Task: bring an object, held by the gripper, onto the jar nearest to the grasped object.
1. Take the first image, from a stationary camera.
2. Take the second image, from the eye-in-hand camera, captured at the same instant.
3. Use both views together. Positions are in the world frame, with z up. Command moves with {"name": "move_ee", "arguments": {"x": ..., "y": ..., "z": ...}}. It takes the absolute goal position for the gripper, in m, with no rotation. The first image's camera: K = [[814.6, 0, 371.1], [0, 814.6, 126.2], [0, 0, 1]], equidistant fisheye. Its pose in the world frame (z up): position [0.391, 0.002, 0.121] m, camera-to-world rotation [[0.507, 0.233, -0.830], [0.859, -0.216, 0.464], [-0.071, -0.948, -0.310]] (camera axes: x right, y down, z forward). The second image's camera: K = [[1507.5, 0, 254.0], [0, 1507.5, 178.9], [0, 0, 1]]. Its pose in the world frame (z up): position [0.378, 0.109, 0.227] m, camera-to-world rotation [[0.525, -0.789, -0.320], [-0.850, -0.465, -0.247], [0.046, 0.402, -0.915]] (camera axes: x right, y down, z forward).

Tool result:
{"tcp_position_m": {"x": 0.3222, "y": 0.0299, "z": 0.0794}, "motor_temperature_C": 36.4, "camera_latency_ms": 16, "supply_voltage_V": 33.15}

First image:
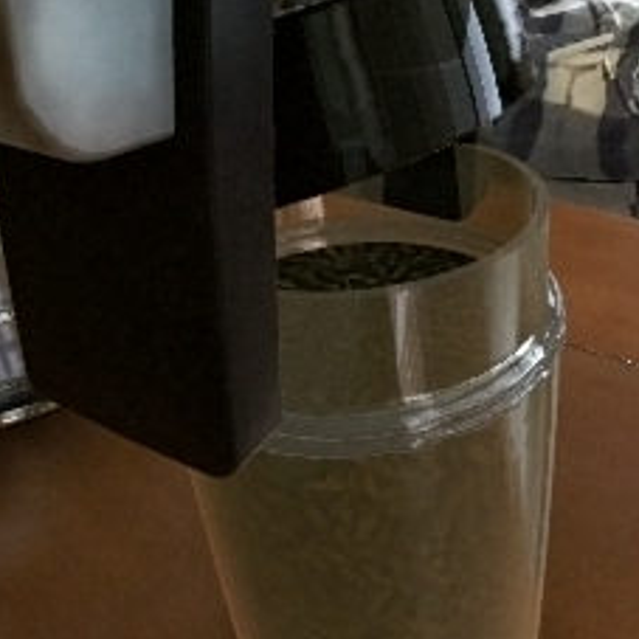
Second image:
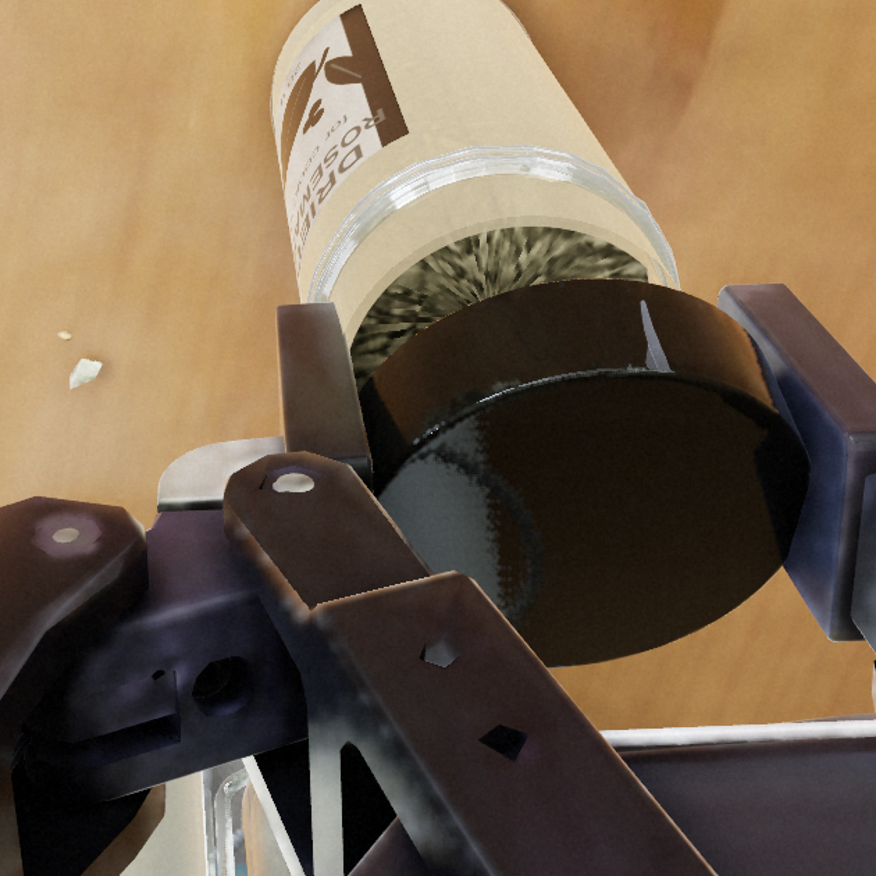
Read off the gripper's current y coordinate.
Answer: 0.0299 m

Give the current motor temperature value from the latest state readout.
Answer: 36.4 C
